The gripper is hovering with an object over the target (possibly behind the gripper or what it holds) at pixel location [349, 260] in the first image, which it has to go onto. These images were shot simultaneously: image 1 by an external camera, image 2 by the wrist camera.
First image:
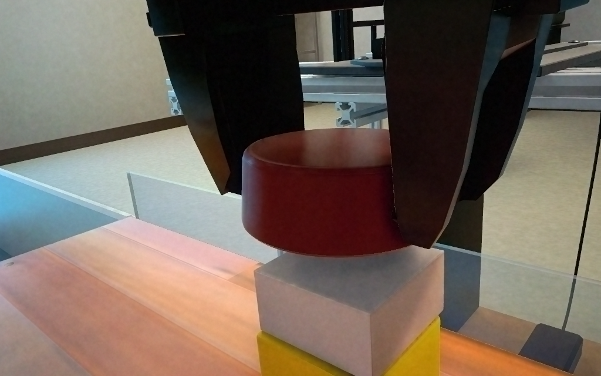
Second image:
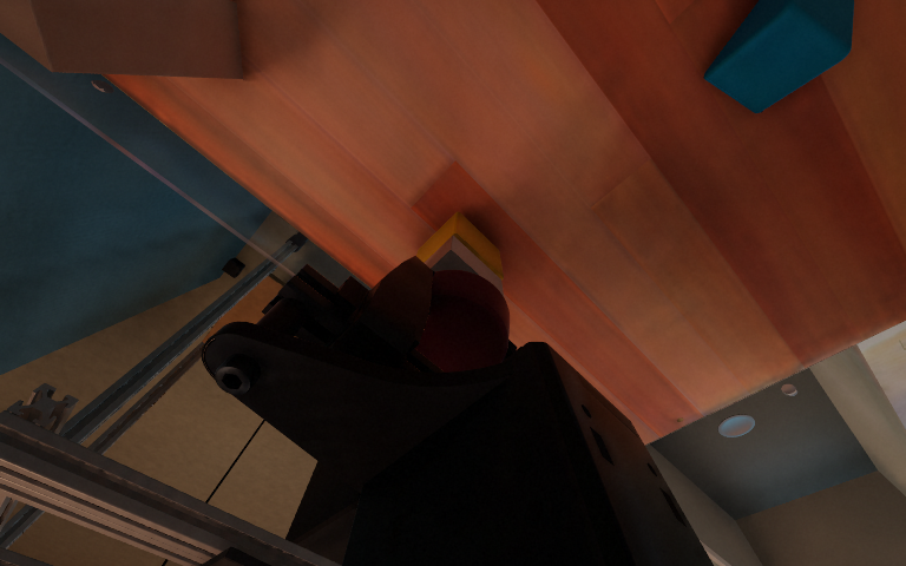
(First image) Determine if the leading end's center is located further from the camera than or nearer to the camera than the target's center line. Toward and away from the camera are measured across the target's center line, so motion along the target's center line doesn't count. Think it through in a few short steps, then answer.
The first image: leading end at [338, 218], target at [349, 260]
The second image: leading end at [454, 316], target at [451, 297]
Let g be the gap along the axis, d the offset away from the first image's camera, and s the offset to the right in the first image
s ≈ -1.8 mm
In the first image it looks 8.8 mm out along the axis: 0.89 g + 0.45 d = 8.8
In the second image it looks 7.0 mm out along the axis: 0.52 g + 0.85 d - 0.03 s = 7.0
Solving: g = 8.3 mm, d = 3.1 mm
So: Further
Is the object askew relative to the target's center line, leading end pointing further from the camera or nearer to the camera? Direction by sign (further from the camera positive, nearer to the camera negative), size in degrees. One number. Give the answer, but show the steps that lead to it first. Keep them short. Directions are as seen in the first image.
If it were straight, the object would be seen about 68° from end-on
It's seen about 69° from end-on
Its tail end leans 69 - 68 = 1° further from the camera, so its leading end points nearer to the camera
So: -1
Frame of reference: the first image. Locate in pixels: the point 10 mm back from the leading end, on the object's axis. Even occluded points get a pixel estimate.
[338, 172]
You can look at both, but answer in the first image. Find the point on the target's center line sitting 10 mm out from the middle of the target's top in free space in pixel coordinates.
[347, 215]
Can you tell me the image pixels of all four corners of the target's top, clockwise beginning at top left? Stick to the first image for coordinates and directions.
[251, 270], [336, 223], [446, 250], [370, 315]
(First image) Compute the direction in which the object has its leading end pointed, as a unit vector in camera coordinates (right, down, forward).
[0.03, 0.96, 0.29]
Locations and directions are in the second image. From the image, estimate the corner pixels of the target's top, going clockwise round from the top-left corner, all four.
[399, 296], [450, 248], [505, 297], [452, 339]
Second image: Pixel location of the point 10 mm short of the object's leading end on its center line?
[452, 332]
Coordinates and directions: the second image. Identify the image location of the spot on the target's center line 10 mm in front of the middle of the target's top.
[450, 311]
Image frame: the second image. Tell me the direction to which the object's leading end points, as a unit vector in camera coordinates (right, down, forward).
[0.10, -0.49, 0.87]
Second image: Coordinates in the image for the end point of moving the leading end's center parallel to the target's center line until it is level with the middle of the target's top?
[455, 304]
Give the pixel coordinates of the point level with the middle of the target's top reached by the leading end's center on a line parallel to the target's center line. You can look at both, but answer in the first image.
[340, 253]
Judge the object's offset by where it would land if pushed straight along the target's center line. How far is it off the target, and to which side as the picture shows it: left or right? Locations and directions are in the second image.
1.7 mm to the right
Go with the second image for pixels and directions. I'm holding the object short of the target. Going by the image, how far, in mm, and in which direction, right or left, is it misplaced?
1.7 mm, right
